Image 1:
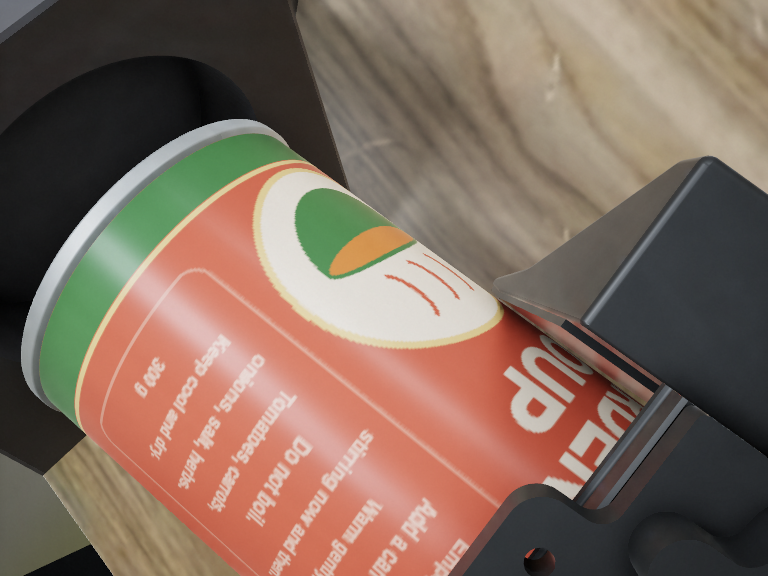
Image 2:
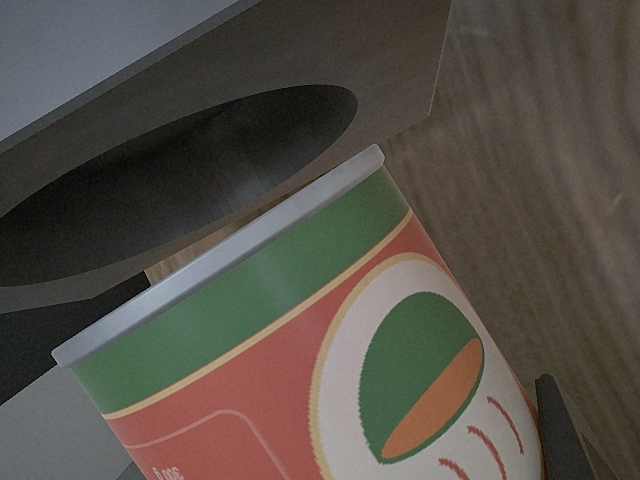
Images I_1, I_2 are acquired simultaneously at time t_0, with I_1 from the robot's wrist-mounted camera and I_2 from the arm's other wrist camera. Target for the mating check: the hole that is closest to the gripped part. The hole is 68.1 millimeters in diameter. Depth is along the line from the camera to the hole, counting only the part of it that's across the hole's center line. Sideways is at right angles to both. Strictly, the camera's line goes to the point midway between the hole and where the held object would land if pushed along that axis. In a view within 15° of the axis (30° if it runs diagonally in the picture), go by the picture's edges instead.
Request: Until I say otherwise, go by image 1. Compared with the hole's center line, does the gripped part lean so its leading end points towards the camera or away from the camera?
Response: Towards
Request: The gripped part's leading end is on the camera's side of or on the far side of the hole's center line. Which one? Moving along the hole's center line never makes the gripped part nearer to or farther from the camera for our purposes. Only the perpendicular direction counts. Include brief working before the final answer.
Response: Image 1: leading end at (168, 267), hole at (123, 221)
Image 2: leading end at (220, 242), hole at (182, 196)
Let g be the gap along the axis, d the offset away from image 1's camera, and s the offset downward in image 1
s ≈ 0.6 mm
In image 1 it looks 12.0 mm out along the axis: 0.76 g + 0.65 d = 12.0
In image 2 it looks 10.6 mm out along the axis: 0.97 g + 0.22 d + 0.1 s = 10.6
Solving: g = 9.1 mm, d = 7.8 mm
Answer: Far side
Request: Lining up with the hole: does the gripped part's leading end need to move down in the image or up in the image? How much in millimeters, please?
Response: 0.6 mm up
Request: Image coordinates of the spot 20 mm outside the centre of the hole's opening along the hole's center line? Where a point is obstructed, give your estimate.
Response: (187, 280)
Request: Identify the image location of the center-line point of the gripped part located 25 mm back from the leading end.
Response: (262, 344)
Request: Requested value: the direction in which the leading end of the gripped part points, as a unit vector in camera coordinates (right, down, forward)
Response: [-0.77, -0.58, 0.25]
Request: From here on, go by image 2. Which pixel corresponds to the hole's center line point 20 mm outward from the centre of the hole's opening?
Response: (233, 300)
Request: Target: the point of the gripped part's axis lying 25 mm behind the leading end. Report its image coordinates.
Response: (294, 353)
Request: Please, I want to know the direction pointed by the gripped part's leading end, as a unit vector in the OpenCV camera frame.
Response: [-0.54, -0.84, -0.08]
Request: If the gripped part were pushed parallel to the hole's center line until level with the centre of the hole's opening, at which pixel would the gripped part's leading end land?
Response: (199, 199)
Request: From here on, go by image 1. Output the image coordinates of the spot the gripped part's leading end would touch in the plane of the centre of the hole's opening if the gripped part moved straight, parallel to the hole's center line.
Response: (141, 242)
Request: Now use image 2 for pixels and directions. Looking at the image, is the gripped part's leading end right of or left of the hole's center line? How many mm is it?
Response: 2.4 mm right
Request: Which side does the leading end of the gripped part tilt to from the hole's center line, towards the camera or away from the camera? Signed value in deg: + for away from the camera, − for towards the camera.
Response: -8
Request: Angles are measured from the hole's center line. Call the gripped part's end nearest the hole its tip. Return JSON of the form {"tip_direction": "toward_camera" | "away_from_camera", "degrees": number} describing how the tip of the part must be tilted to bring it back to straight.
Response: {"tip_direction": "away_from_camera", "degrees": 8}
